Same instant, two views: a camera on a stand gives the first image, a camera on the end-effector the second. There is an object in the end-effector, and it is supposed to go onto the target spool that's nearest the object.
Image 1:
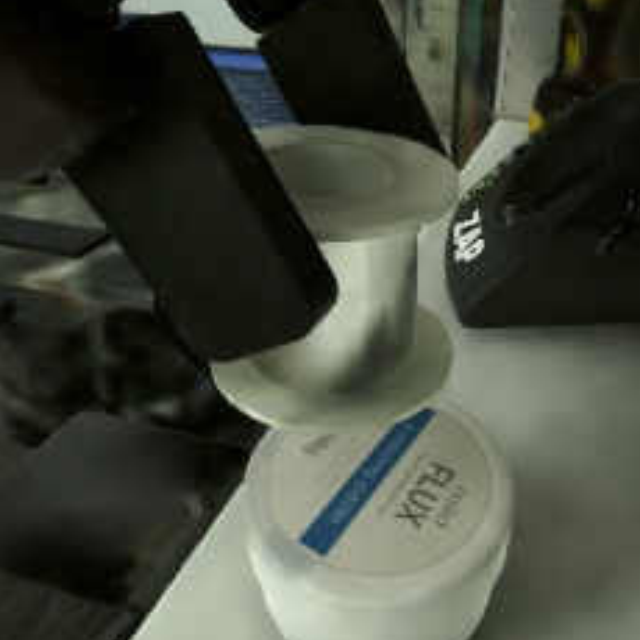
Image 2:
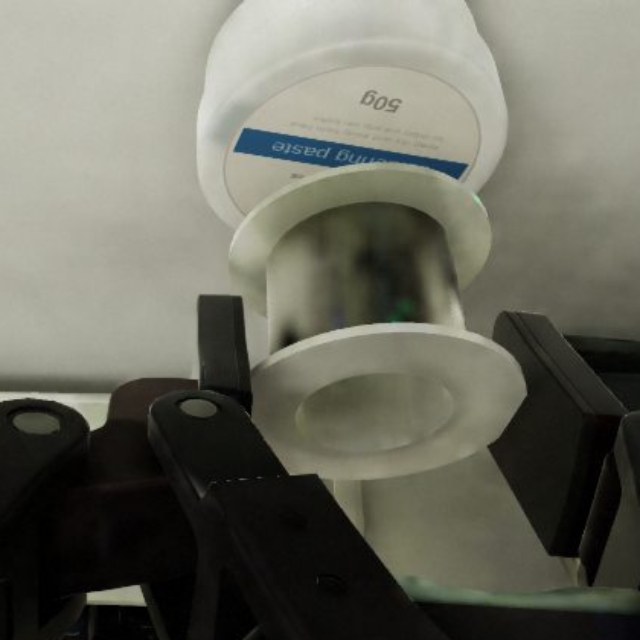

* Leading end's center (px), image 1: x=333, y=349
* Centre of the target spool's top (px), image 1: x=379, y=470
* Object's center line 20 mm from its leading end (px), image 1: x=329, y=247
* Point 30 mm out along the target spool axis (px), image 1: x=377, y=351
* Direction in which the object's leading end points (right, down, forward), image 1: [-0.04, 0.83, 0.56]
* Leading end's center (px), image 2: x=355, y=253
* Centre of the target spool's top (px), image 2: x=348, y=162
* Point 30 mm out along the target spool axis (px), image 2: x=362, y=280
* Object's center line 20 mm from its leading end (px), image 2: x=365, y=348
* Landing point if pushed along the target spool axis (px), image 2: x=342, y=133
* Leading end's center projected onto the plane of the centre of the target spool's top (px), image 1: x=341, y=470
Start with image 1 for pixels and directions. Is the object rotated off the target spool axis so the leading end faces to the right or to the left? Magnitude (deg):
Left, 1 deg
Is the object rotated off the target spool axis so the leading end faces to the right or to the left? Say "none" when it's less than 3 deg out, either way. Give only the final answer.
none
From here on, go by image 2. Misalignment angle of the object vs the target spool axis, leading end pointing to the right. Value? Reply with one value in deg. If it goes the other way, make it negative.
0
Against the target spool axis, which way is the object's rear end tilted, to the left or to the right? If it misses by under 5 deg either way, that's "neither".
neither
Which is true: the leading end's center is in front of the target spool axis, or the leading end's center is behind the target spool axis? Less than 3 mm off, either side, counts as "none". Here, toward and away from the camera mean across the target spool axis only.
In front
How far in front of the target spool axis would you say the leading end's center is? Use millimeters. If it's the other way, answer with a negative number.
7.8
